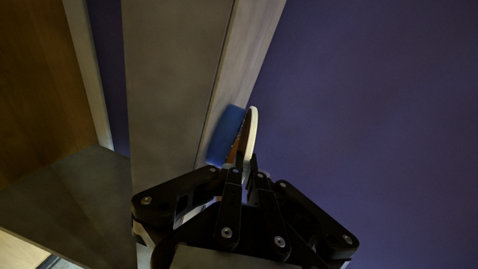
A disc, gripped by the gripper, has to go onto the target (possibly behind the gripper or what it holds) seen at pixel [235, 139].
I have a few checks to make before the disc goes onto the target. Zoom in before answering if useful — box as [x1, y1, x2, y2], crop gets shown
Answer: [160, 90, 300, 230]
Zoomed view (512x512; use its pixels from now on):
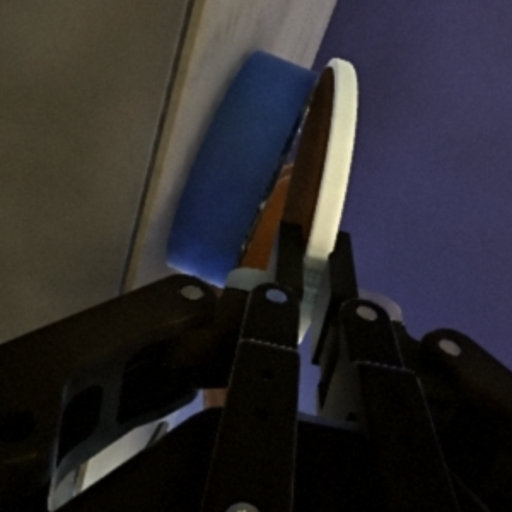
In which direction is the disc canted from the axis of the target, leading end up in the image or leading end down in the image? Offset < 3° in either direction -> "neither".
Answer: down
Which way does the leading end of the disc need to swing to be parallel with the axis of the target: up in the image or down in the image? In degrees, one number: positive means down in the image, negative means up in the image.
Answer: -10
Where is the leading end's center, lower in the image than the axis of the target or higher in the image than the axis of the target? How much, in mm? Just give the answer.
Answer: lower, 3.6 mm
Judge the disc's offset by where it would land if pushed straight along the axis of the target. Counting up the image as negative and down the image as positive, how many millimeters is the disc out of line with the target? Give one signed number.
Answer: +3.6 mm
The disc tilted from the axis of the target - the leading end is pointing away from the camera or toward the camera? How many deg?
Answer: toward, 5°
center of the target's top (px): (276,180)
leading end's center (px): (296,199)
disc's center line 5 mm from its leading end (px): (309,202)
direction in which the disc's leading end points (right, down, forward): [-0.97, -0.22, -0.07]
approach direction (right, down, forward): [-0.92, -0.39, 0.03]
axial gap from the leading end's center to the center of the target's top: 10.4 mm
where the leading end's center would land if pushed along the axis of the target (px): (269,188)
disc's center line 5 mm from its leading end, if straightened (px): (309,205)
